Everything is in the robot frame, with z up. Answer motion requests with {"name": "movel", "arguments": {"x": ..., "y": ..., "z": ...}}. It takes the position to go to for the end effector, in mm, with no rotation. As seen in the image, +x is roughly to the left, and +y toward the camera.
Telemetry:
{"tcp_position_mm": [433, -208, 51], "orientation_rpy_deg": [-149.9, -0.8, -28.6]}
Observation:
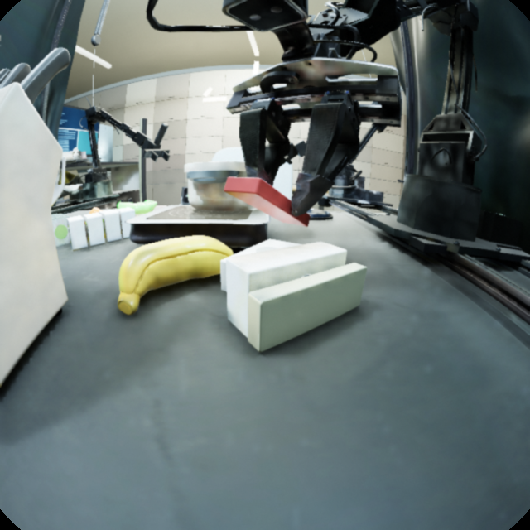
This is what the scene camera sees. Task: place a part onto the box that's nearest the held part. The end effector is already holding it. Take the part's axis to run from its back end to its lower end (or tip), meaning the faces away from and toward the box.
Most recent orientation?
[-149.9, -0.8, -28.6]
